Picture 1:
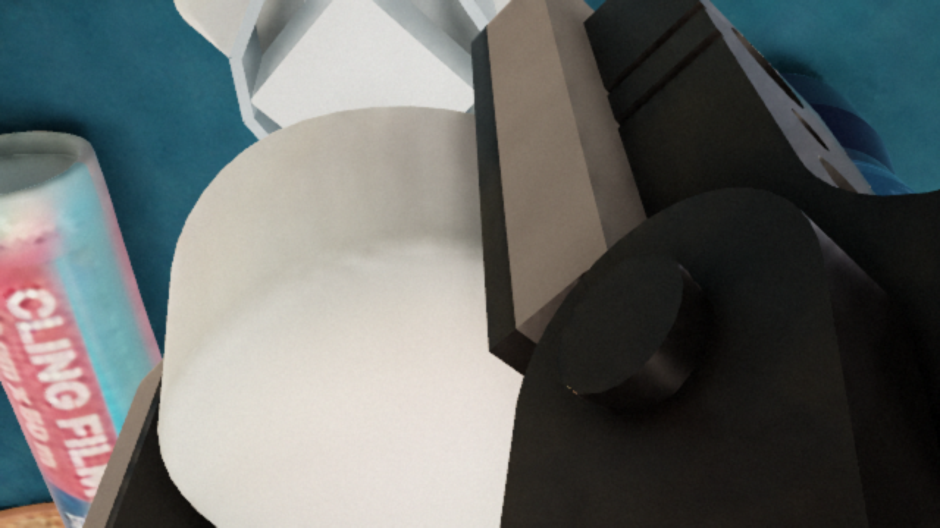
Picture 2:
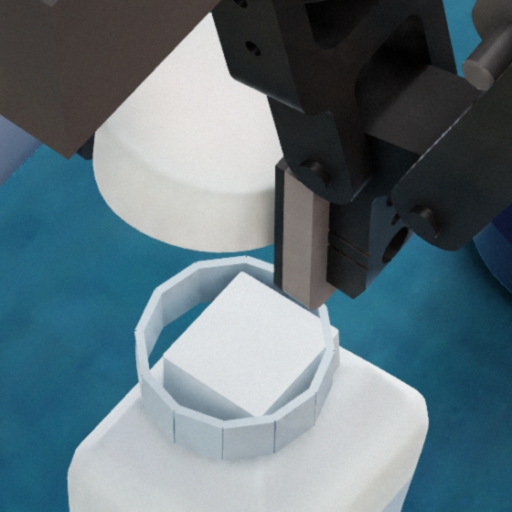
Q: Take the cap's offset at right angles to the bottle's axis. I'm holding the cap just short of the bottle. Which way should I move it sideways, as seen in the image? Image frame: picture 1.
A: Left.
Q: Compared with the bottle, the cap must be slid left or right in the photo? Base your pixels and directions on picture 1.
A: Left
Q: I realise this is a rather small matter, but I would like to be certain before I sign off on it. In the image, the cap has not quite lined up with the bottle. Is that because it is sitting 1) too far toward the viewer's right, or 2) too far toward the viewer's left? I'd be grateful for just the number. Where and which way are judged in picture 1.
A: 1
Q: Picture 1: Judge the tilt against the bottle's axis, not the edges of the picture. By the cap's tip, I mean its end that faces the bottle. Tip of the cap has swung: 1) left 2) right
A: 1
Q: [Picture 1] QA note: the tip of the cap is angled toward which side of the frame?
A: Left
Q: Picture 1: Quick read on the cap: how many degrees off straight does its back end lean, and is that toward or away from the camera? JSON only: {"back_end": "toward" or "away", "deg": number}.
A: {"back_end": "away", "deg": 6}
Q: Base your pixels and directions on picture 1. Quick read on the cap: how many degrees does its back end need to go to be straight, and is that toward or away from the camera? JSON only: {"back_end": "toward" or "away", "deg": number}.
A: {"back_end": "toward", "deg": 6}
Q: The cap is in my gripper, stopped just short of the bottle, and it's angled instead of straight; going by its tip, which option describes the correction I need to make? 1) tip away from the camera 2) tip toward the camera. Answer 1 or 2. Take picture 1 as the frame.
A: 1
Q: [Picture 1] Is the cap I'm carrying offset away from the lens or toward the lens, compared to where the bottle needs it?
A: It's offset toward the lens.
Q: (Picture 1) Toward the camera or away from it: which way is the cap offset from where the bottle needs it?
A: Toward
